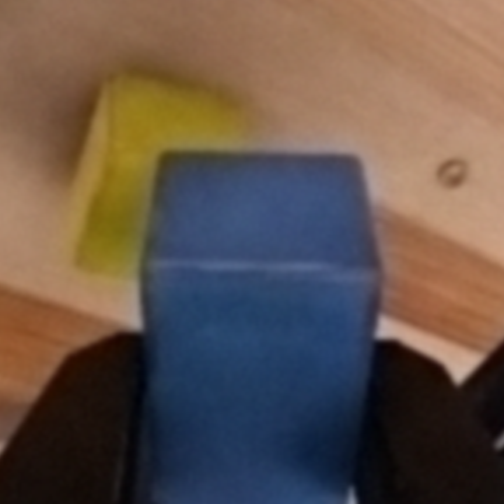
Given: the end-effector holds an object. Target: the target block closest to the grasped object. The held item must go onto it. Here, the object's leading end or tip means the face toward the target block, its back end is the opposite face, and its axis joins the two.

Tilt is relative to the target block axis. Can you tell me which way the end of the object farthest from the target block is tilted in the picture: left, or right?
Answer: Left

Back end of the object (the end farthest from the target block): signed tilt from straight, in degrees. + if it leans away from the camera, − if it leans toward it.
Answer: -4°

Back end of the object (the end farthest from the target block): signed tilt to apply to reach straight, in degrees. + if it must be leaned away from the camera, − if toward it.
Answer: 4°

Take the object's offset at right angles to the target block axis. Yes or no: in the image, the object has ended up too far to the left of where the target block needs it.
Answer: No

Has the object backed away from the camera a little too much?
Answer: No

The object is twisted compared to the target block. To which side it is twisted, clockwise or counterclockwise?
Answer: Counterclockwise

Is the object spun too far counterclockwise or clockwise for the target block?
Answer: Counterclockwise
